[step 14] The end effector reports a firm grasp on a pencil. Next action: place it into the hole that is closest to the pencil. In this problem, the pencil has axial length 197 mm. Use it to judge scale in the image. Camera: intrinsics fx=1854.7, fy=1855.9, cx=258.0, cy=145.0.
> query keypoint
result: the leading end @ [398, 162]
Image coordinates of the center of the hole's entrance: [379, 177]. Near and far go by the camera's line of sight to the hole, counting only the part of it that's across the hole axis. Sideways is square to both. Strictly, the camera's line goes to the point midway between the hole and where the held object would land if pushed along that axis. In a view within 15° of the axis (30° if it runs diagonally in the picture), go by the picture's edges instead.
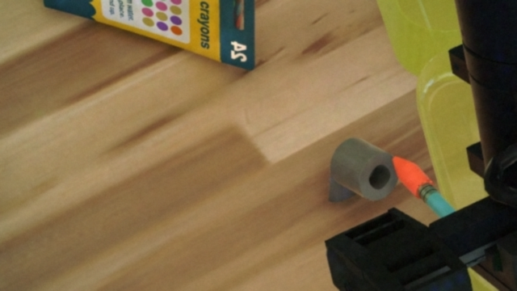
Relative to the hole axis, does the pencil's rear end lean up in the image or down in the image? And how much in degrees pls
down, 14°
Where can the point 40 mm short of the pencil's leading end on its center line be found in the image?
[444, 211]
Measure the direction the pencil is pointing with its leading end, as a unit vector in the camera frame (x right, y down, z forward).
[-0.45, -0.53, 0.72]
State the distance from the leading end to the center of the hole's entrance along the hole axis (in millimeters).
6 mm
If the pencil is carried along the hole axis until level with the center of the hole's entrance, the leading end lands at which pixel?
[389, 157]
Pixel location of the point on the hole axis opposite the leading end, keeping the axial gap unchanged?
[388, 181]
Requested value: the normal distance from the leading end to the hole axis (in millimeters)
10 mm
